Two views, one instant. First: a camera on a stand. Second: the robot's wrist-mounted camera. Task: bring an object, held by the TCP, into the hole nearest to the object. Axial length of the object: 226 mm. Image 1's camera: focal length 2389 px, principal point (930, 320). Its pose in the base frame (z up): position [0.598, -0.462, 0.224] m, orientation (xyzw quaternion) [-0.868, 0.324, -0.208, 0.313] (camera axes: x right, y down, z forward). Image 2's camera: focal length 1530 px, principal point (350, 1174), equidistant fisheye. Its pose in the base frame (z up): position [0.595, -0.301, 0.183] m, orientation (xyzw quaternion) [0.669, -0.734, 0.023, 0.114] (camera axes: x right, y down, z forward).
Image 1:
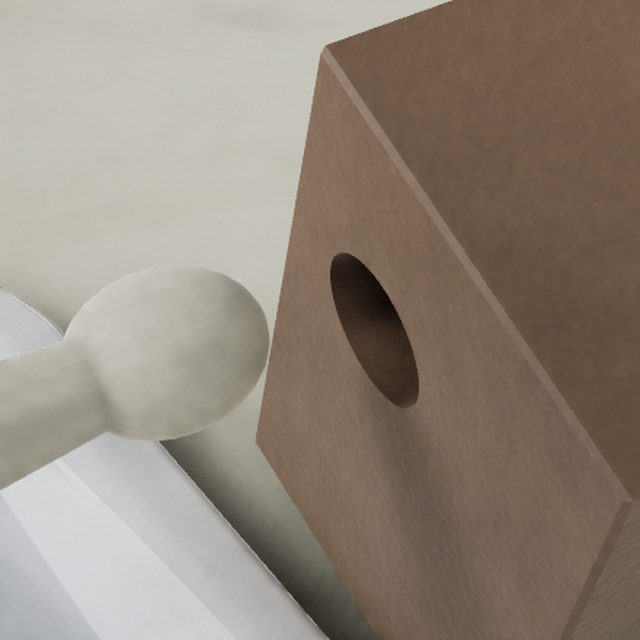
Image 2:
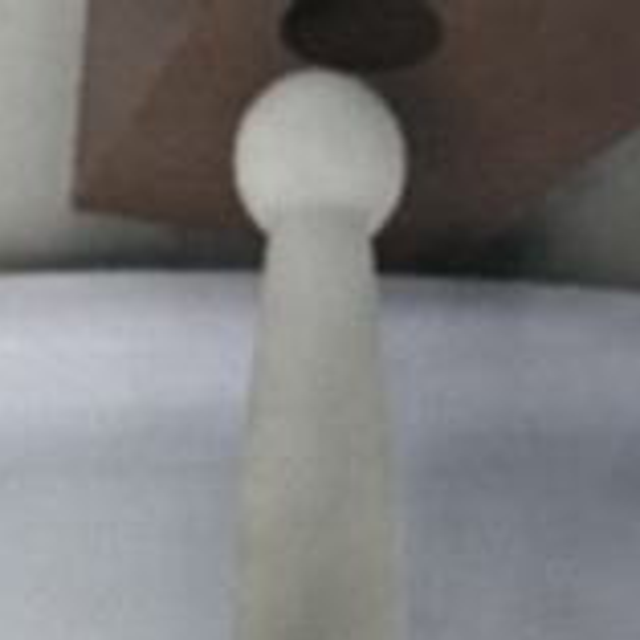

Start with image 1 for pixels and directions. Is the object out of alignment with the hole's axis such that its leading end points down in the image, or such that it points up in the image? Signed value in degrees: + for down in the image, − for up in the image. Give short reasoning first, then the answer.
Leading end at (260, 312)
10 mm back along its center line: (159, 355)
If it were straight, that would be at (158, 354)
The difference has a component of 0.8 px down in the image
At about 11.3 px/mm, that's 0.8 / 11.3 = 0.1 mm
Its tail end leans asin(0.1 / 10) = 1° that way, so its leading end points up in the image
Answer: -1

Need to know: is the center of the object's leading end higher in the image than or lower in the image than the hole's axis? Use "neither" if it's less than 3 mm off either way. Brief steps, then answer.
Leading end at (260, 312), hole at (373, 331)
Gap along the axis ≈ 9.0 mm
Pushed straight in, it lands at (348, 276)
Its miss has a component of 60.5 px up in the image
Scale that way ≈ 10.77 px/mm
Offset = 60.5 / 10.77 = 5.6 mm
Answer: higher

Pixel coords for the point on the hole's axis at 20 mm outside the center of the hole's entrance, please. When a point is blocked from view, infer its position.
(175, 416)

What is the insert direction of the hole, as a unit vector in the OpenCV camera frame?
[0.76, -0.38, 0.53]

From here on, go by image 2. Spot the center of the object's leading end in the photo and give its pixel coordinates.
(320, 80)

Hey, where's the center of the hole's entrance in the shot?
(361, 31)

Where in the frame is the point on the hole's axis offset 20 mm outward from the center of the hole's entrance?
(360, 196)

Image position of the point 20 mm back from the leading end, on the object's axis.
(319, 258)

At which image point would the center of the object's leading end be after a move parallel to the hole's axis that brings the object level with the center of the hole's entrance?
(321, 7)
